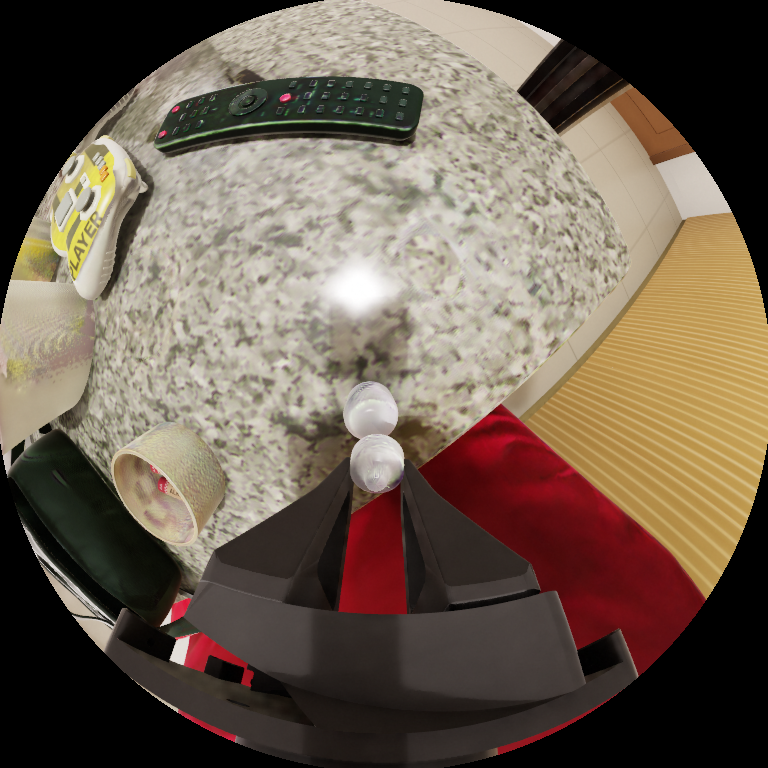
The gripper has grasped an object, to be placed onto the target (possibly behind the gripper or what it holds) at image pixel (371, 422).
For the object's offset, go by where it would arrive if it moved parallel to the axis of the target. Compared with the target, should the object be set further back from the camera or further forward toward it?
Further forward
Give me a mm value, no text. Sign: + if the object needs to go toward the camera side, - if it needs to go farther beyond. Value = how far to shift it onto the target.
7.2
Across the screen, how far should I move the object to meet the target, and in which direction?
1.7 mm to the left
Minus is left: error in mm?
1.7 mm
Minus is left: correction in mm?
-1.7 mm
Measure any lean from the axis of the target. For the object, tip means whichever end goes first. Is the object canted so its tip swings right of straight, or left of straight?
Right
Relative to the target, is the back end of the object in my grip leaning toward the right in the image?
No
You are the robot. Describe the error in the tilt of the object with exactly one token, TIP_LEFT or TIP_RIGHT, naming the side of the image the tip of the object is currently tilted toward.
TIP_RIGHT
